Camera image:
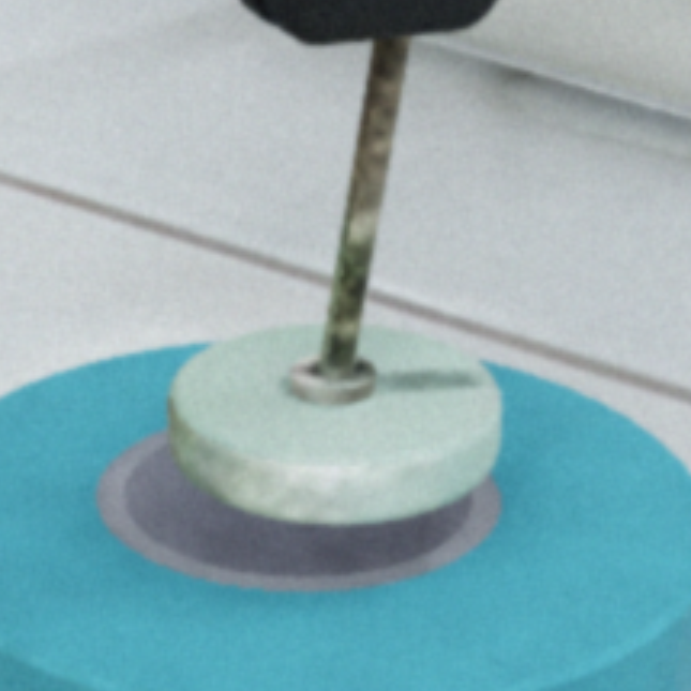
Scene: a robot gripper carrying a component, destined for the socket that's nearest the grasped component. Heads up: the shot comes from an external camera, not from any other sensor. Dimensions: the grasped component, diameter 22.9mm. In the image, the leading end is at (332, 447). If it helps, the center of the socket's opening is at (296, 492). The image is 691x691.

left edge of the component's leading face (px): (168, 445)
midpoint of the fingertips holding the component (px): (361, 29)
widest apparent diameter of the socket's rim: 347 px
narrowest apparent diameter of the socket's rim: 157 px
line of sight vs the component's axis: 62 deg
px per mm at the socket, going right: 13.8
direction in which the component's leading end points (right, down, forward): [0.06, 0.89, 0.46]
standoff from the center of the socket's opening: 5.4 mm
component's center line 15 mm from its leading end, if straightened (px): (337, 248)
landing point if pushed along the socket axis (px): (330, 516)
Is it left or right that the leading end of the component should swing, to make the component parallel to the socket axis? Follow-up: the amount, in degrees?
0 deg
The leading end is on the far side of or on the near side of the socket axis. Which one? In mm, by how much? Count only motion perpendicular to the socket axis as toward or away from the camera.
near side, 3.6 mm
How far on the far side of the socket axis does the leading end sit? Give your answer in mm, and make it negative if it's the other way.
-3.6
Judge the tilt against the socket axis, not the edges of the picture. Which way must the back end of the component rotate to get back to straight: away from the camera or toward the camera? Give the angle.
Away from the camera, 2°
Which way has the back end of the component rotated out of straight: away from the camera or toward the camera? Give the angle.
Toward the camera, 2°
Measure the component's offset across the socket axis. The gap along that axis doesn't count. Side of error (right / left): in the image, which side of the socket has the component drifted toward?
Right
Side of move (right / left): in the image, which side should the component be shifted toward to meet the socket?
Left
